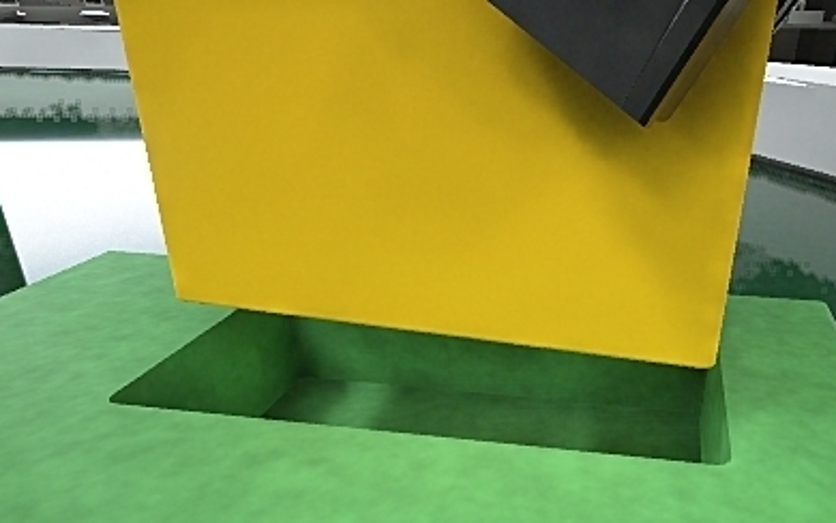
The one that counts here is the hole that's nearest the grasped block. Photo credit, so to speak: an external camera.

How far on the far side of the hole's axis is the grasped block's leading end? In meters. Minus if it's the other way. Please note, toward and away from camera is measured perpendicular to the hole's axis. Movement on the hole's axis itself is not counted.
0.006
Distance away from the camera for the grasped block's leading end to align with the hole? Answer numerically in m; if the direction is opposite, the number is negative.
-0.006
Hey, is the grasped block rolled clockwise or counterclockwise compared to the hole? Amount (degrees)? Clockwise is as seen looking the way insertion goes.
Clockwise, 5 deg
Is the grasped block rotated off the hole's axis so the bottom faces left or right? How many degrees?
Left, 4 deg
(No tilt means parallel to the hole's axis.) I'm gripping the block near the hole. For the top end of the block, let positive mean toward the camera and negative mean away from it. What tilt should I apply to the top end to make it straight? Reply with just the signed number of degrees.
9
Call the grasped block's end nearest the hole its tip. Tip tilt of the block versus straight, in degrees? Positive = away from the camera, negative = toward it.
-9°
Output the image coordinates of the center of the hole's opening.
(450, 352)
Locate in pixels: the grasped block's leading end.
(471, 301)
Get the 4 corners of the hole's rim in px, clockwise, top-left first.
(101, 402), (276, 282), (715, 315), (732, 466)
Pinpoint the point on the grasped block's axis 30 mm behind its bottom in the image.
(470, 33)
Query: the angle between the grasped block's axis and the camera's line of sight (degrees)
76 deg
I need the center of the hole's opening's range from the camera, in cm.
8.0 cm
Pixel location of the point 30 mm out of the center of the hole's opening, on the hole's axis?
(423, 84)
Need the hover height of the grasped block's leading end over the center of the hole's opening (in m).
0.004 m
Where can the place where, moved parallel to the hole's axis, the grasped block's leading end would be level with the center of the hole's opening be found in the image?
(474, 331)
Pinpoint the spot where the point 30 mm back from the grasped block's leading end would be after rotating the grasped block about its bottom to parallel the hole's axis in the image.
(450, 30)
